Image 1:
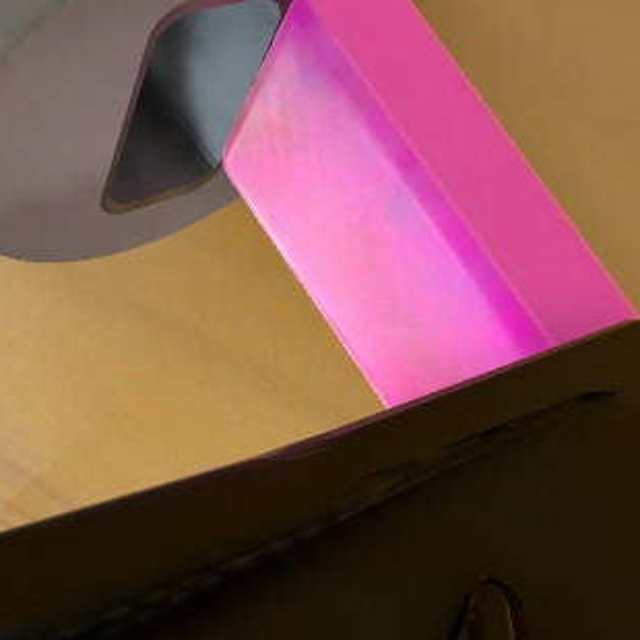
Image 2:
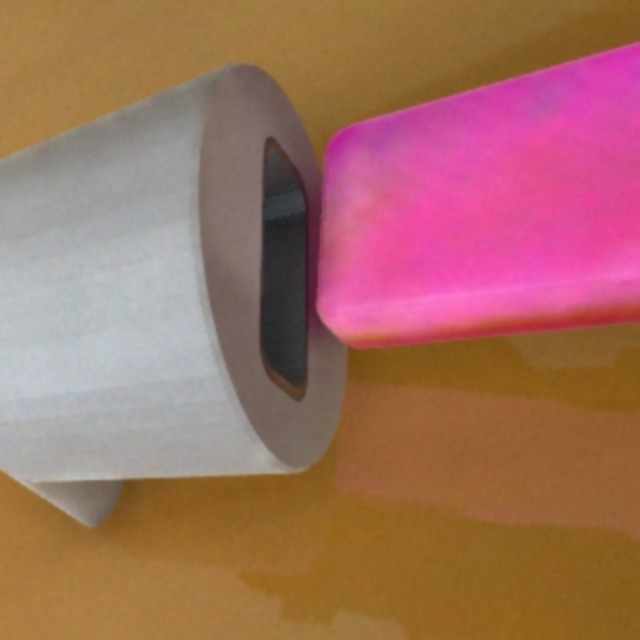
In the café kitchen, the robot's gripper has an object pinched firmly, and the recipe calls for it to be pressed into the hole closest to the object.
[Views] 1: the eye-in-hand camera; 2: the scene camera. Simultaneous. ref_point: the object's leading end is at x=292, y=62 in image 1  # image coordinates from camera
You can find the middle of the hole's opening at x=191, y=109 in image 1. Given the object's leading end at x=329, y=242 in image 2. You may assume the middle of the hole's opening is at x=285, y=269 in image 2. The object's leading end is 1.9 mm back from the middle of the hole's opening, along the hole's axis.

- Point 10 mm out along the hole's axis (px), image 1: x=257, y=200
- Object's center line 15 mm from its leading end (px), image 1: x=391, y=204
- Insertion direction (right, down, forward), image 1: [-0.59, -0.80, 0.15]
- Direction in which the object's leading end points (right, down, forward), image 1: [-0.57, -0.81, 0.11]
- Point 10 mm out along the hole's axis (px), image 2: x=401, y=244
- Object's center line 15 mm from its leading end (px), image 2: x=508, y=208
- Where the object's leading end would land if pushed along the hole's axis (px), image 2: x=310, y=247
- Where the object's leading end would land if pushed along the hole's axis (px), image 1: x=279, y=45
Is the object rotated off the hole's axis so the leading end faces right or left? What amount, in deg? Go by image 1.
1° right
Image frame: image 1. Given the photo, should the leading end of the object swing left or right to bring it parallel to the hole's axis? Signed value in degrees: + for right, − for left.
-1
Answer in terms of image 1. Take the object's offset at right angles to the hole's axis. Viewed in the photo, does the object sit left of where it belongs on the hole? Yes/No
No
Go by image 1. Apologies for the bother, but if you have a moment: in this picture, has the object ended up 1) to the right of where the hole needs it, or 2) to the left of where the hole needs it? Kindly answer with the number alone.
1
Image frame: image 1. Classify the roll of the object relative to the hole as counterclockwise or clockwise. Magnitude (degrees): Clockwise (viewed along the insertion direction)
1° counterclockwise
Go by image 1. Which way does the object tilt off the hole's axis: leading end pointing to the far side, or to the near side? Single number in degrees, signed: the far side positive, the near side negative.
-2
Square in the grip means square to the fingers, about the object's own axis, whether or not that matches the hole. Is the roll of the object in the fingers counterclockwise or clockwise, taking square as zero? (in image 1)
Counterclockwise
